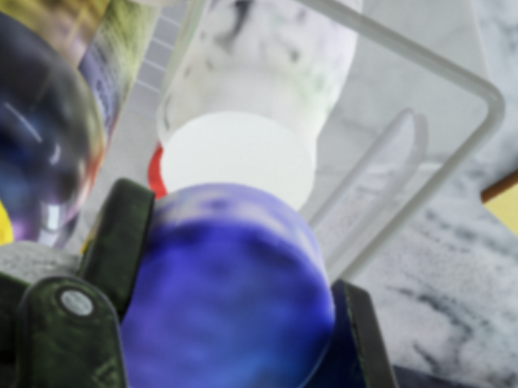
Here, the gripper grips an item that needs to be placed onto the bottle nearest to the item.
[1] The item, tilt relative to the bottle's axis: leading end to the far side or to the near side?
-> Far side
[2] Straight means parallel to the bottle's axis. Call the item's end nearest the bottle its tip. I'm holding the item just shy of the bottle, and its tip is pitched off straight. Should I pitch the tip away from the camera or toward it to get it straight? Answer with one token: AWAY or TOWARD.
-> TOWARD
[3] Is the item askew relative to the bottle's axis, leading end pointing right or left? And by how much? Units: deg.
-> Left, 5°
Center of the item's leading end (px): (217, 279)
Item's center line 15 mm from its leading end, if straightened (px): (205, 343)
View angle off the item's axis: 30°
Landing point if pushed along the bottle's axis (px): (242, 142)
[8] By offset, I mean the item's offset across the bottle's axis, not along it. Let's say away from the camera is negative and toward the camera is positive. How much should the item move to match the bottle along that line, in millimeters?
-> -9.6 mm
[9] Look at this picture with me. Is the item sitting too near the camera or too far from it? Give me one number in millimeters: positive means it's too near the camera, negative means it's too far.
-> +9.6 mm
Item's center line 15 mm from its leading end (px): (216, 324)
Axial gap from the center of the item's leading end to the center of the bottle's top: 41.2 mm
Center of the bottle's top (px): (237, 175)
